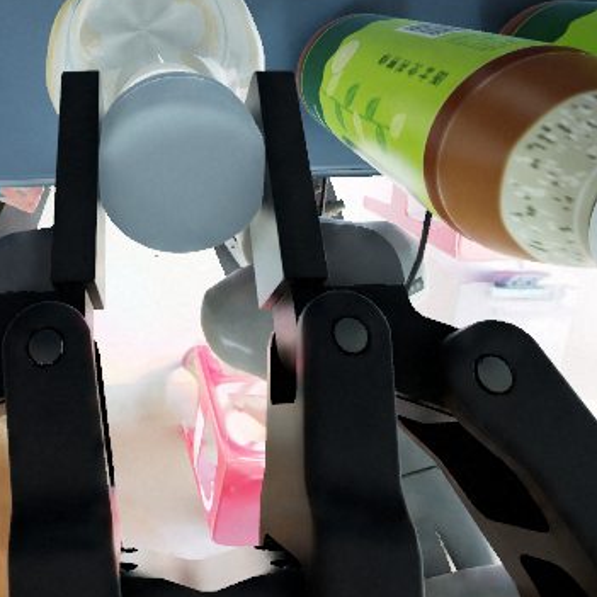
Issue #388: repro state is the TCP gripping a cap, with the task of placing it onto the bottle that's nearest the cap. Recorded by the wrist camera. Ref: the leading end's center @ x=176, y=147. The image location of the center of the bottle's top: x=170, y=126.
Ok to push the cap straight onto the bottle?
No. Tilt the cap's tail end 5° toward the camera, pivoting on its leading end. Move the cap 2.9 mm toward the camera. Then push it straight on.
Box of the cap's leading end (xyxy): [96, 70, 255, 216]
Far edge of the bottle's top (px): x=184, y=184
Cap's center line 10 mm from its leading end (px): x=181, y=169
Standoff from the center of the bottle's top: 4.6 mm
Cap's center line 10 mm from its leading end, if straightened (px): x=180, y=164
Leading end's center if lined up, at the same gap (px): x=171, y=133
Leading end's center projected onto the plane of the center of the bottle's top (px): x=174, y=140
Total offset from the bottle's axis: 3.0 mm
